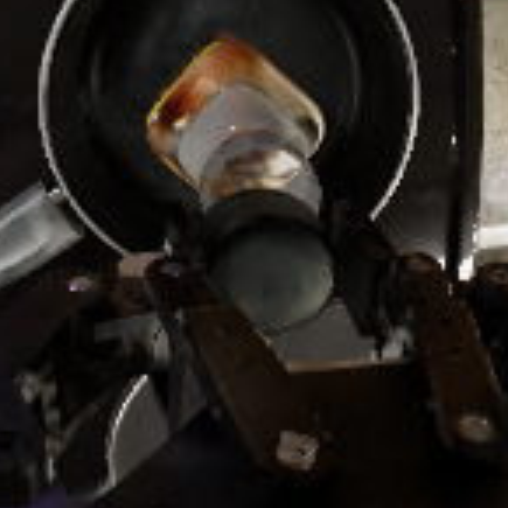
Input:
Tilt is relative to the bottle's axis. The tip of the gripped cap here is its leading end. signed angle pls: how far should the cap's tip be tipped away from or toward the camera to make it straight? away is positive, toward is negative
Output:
+5°
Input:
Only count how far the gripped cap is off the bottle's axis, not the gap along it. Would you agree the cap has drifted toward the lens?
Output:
No
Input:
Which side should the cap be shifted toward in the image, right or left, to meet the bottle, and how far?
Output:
Right, 4.5 mm
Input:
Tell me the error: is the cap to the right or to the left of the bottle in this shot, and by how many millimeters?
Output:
To the left, 4.5 millimeters
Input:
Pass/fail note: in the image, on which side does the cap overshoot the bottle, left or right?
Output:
Left
